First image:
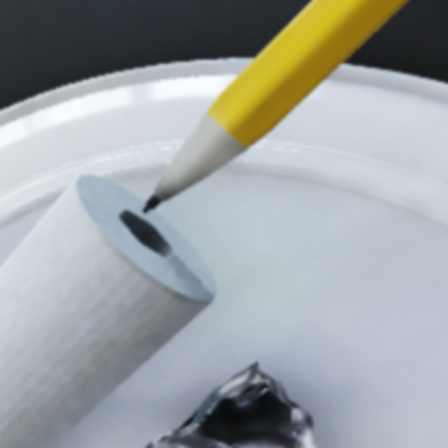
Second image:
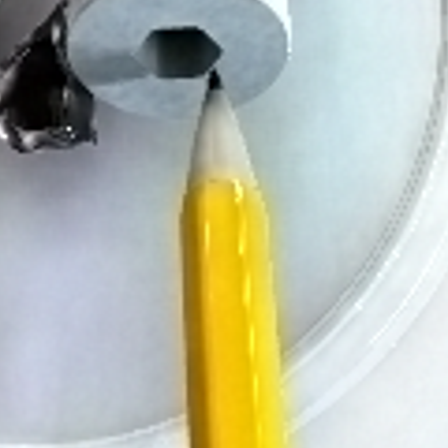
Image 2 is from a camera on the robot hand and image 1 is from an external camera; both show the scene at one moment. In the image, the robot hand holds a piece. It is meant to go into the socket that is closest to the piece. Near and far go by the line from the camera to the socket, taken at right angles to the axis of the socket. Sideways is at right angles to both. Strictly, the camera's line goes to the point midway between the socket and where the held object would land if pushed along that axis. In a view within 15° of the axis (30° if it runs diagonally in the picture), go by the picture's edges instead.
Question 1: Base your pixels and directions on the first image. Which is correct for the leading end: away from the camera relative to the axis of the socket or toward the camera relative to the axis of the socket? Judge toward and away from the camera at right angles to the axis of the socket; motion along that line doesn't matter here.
Away
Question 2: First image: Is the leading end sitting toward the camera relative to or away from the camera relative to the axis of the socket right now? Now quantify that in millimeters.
3.1 mm away
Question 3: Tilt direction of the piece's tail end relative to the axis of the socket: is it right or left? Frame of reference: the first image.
Right
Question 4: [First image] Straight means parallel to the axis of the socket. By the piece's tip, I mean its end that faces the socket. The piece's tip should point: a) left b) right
b
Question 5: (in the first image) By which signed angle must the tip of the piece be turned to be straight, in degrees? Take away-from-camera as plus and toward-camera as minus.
+5.0°
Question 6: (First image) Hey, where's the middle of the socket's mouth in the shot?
[146, 233]
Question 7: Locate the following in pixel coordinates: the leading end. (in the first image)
[143, 211]
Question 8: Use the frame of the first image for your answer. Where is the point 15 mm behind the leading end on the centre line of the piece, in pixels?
[237, 119]
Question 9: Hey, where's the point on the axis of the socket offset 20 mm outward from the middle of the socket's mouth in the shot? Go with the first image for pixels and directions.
[274, 100]
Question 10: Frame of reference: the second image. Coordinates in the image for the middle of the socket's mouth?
[178, 53]
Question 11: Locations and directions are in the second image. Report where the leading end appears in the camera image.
[213, 70]
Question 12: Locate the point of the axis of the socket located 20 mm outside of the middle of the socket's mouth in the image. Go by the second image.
[182, 238]
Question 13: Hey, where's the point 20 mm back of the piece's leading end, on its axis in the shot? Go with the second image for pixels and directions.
[225, 264]
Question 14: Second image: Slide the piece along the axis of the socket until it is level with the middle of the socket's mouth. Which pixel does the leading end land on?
[213, 63]
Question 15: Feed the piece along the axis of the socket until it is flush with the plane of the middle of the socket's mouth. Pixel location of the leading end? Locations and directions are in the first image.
[138, 217]
